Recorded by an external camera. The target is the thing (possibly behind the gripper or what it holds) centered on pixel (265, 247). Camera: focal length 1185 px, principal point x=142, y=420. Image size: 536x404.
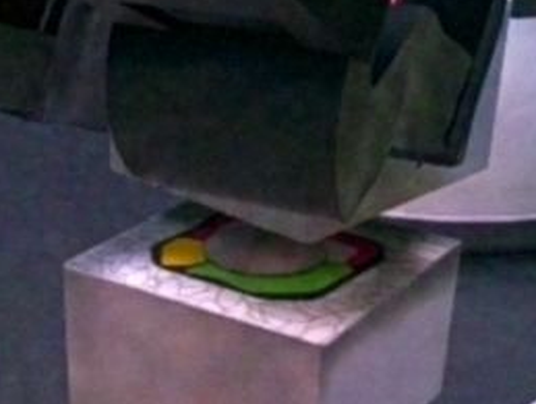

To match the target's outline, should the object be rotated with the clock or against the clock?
against
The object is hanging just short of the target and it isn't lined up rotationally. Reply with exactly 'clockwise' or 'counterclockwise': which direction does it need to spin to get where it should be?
counterclockwise
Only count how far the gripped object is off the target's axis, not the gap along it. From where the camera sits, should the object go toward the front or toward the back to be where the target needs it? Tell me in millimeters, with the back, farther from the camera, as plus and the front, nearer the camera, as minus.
-17.7 mm
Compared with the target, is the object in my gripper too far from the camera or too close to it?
It's too far from the camera.
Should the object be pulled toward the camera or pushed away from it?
pulled
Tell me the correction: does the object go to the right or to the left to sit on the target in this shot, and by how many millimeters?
To the left, 3.7 millimeters
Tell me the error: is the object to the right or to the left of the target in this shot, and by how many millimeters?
To the right, 3.7 millimeters
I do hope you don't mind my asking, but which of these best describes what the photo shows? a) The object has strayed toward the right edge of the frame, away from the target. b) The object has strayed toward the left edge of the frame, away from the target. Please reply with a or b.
a
